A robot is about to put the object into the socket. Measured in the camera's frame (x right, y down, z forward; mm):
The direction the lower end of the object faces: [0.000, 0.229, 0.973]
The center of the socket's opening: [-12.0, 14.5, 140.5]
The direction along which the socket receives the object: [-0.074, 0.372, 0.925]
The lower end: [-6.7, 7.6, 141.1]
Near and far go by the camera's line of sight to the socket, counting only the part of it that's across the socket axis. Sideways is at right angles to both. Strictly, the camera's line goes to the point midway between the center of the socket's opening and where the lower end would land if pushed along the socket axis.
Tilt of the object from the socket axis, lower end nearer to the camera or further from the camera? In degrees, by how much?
Further, 9°
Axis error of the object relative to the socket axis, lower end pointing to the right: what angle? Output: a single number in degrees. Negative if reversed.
4
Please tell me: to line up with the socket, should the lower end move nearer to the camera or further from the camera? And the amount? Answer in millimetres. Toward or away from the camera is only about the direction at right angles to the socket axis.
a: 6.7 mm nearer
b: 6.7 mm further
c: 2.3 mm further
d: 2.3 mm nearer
a
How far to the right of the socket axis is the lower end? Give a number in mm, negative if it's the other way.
5.0
